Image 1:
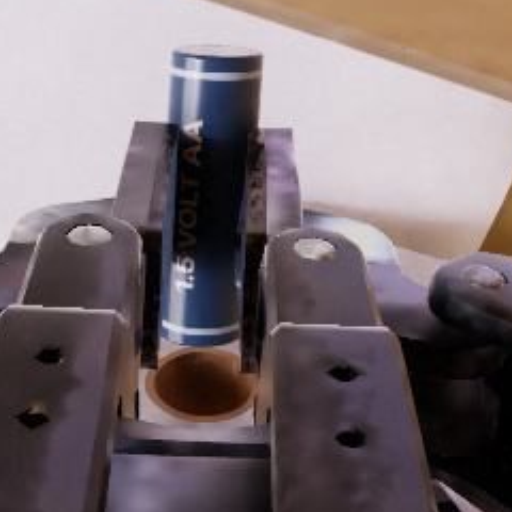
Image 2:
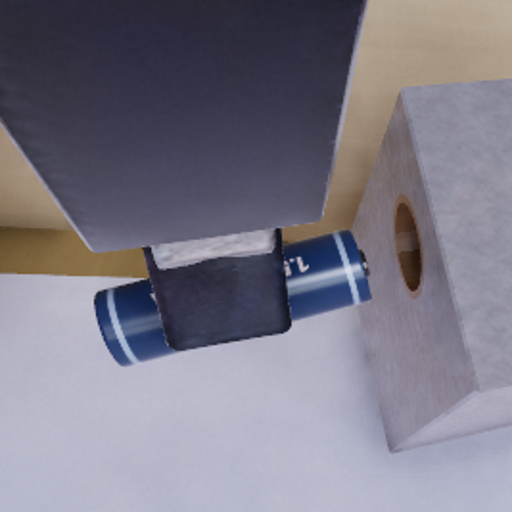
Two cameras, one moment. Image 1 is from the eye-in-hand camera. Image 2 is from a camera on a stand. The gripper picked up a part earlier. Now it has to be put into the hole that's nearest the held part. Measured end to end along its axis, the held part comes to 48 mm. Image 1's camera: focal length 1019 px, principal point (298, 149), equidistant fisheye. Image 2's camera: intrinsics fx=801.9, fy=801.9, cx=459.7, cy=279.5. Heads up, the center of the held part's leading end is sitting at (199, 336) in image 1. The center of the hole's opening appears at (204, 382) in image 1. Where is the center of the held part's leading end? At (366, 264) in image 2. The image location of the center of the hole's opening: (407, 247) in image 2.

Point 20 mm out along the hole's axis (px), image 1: (205, 283)
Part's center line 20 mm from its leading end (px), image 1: (204, 222)
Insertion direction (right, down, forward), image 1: [-0.06, 0.91, 0.42]
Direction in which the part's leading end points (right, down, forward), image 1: [-0.08, 0.97, 0.25]
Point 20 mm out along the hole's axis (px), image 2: (304, 262)
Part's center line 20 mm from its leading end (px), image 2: (263, 292)
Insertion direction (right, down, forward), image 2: [0.94, -0.15, 0.32]
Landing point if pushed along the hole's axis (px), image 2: (408, 258)
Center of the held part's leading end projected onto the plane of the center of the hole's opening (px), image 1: (198, 375)

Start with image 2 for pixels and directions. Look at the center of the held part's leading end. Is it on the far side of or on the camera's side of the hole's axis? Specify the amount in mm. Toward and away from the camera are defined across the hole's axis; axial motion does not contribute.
0.6 mm to the far side

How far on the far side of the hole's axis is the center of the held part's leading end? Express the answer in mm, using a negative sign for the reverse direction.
0.6

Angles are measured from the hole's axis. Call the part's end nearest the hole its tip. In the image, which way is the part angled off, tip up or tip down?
Tip up

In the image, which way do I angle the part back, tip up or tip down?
Tip down

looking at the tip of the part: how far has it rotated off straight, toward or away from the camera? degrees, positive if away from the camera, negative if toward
-8°

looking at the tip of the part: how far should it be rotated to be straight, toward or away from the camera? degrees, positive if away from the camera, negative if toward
+8°

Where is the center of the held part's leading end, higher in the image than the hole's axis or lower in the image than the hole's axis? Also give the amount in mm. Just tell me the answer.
2.0 mm lower

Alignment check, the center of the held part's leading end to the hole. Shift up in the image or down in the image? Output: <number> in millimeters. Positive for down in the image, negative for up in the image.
-2.0
